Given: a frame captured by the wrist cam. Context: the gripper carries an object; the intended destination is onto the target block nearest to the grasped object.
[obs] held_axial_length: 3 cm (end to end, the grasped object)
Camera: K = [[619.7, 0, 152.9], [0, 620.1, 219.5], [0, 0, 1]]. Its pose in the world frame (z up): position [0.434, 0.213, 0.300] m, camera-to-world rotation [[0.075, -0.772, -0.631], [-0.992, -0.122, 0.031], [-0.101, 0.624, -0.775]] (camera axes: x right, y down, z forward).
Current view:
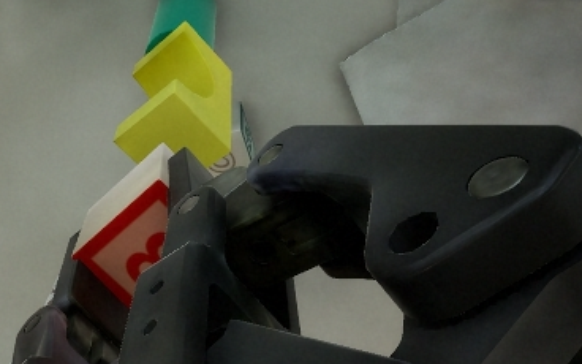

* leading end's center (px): (161, 212)
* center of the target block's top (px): (171, 146)
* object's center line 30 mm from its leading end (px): (157, 260)
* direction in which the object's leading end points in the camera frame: [0.04, -0.40, 0.92]
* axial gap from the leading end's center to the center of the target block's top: 39 mm
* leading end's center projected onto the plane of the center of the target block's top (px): (171, 141)
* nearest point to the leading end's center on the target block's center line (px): (161, 218)
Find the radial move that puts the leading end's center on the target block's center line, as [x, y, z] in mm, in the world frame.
[-2.0, -0.2, 0.0]
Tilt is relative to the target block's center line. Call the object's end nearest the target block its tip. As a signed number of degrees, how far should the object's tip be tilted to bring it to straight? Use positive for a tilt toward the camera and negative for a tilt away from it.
+15.6°
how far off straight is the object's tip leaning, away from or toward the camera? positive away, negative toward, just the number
+15.6°
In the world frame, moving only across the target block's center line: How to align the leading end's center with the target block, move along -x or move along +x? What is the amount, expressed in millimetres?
-x, 2 mm
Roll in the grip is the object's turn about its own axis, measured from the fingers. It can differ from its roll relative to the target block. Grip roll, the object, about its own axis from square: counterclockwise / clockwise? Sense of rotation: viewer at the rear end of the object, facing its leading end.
counterclockwise
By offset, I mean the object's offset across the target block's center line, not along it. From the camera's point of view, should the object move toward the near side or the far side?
Toward the far side.
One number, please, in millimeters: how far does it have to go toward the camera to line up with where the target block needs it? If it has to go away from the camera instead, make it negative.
-2 mm
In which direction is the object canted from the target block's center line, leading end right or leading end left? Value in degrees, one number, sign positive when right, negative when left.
-1.4
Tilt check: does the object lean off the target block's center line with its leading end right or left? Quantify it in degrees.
left, 1.4 degrees
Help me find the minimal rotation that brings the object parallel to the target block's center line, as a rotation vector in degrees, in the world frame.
[-2, -16, 0]
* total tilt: 15.7 degrees
